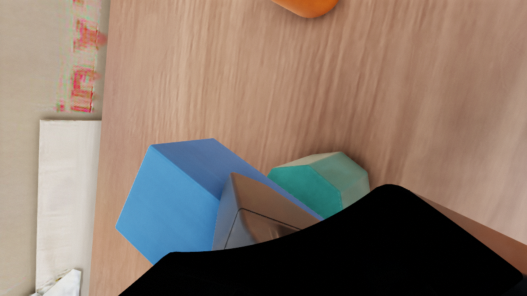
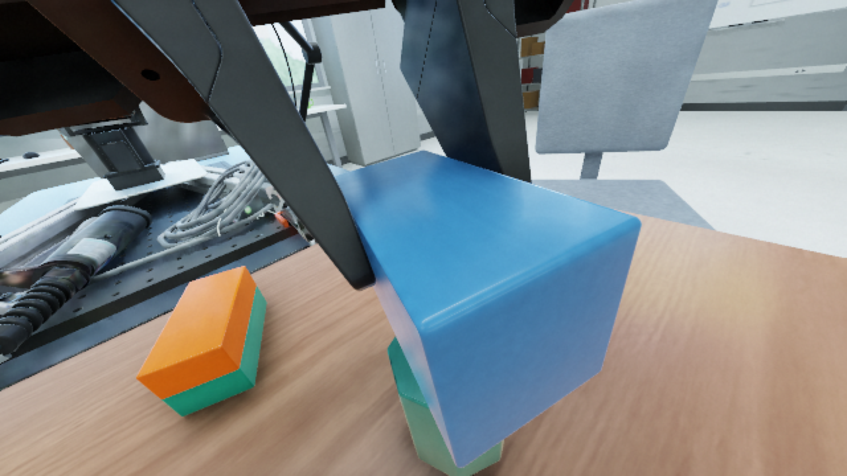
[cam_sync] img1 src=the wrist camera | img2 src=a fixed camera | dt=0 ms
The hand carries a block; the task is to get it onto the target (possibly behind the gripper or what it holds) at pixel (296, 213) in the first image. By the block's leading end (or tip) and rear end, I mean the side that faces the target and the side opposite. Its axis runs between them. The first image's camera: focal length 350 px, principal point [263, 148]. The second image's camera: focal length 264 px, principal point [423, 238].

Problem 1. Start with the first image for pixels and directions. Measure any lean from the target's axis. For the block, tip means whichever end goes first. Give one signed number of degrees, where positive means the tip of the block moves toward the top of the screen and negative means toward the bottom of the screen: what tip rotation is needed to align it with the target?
2

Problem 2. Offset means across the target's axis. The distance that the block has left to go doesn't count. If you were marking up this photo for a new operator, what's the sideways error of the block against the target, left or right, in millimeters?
Left, 2 mm

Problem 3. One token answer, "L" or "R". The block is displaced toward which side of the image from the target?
L

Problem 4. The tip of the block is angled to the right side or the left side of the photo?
It is angled to the left side.

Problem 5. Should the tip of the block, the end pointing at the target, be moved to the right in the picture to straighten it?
Yes

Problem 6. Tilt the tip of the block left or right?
Right

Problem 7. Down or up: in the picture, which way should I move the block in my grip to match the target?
down
